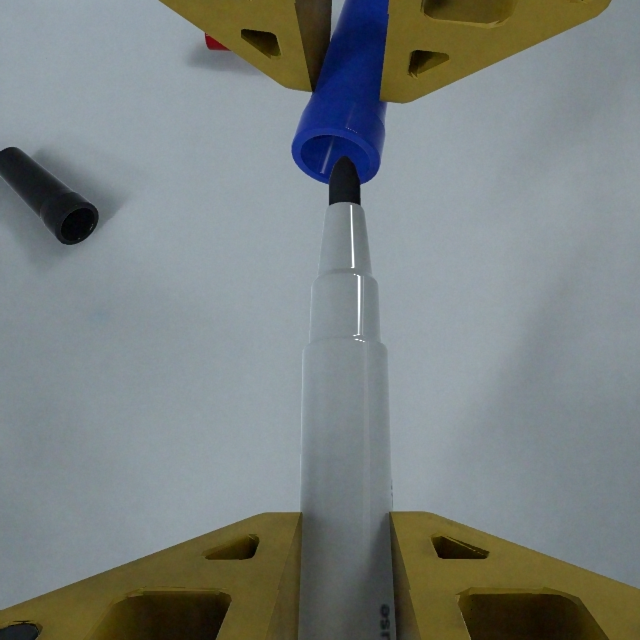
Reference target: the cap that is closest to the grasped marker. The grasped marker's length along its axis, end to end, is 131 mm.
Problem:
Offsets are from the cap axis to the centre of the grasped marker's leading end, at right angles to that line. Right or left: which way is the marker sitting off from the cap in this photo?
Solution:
right

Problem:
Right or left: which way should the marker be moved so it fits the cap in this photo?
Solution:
left

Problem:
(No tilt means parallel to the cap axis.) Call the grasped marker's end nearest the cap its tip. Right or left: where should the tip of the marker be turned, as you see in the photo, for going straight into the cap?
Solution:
right

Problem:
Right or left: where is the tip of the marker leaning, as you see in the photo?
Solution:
left

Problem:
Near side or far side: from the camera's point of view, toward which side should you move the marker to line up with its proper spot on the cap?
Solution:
Far side

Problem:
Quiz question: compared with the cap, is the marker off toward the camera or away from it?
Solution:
Toward it

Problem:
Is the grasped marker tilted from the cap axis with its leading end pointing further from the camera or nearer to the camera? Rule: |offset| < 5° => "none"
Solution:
nearer

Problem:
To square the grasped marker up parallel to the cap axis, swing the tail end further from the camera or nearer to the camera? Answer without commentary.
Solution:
nearer
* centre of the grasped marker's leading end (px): (344, 157)
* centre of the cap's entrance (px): (334, 159)
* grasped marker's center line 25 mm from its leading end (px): (345, 320)
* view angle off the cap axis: 53°
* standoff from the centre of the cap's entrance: 2.7 mm
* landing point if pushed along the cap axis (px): (347, 142)
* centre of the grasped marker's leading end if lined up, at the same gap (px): (331, 173)
